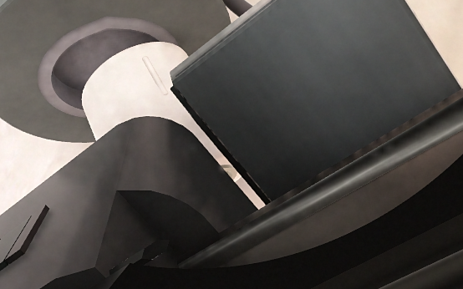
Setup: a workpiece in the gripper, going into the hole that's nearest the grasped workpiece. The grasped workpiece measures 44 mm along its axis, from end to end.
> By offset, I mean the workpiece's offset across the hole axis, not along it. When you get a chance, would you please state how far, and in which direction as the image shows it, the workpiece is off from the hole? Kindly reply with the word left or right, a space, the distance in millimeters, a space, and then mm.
right 7.6 mm

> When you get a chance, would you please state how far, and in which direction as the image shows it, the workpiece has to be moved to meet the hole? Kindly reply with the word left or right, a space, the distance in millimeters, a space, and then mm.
left 7.6 mm

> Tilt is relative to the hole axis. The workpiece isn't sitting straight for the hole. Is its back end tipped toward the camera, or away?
Away

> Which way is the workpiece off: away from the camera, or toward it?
away

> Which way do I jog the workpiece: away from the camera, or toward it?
toward

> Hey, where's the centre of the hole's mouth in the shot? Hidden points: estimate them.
(112, 75)

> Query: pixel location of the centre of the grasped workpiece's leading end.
(136, 84)

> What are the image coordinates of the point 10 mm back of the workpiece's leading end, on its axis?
(147, 105)

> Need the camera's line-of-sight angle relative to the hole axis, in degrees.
49

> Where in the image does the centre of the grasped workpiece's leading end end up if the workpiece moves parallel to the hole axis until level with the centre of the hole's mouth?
(132, 72)

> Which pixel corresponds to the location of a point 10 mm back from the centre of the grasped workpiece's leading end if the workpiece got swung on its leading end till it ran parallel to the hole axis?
(143, 105)
